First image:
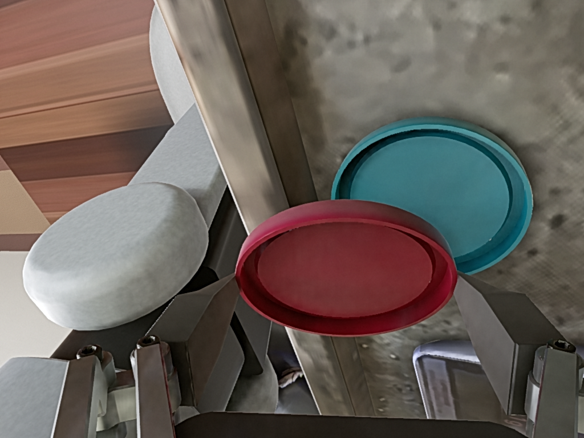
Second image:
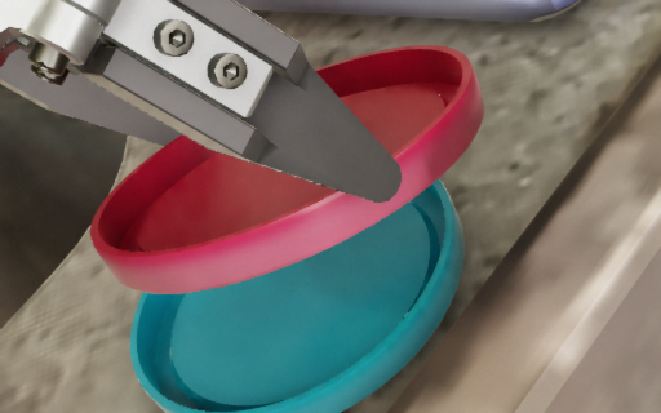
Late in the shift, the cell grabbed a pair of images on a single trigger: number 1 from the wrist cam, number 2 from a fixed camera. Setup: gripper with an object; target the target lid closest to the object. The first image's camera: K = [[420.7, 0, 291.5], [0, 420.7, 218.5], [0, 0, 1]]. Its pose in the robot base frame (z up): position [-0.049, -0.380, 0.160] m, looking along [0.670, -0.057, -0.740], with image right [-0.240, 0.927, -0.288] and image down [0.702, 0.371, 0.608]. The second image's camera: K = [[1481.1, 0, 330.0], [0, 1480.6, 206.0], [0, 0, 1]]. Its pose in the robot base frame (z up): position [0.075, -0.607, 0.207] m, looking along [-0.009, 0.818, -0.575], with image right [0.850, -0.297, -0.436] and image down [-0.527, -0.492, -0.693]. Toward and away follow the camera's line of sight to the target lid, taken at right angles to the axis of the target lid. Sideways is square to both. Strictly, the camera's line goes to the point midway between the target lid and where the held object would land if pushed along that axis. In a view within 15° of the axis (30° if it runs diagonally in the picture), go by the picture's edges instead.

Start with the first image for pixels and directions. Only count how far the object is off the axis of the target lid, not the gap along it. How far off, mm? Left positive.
27.4 mm

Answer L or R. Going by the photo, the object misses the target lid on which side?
L

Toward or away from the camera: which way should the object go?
Toward the camera

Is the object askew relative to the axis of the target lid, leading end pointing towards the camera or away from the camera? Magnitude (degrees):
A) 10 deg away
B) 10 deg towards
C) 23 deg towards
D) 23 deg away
B

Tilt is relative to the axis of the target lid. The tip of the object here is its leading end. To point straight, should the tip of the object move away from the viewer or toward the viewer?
away
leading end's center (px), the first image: [342, 269]
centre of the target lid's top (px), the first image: [424, 212]
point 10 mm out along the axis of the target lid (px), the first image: [422, 226]
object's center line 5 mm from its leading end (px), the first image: [342, 279]
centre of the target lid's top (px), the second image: [285, 273]
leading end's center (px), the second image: [296, 182]
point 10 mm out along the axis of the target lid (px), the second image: [265, 243]
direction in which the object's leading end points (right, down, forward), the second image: [0.40, 0.85, 0.34]
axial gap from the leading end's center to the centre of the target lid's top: 36.0 mm
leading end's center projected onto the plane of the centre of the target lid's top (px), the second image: [372, 301]
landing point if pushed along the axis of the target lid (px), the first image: [358, 213]

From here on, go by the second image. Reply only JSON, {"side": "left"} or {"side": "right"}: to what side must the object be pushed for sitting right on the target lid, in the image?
{"side": "left"}
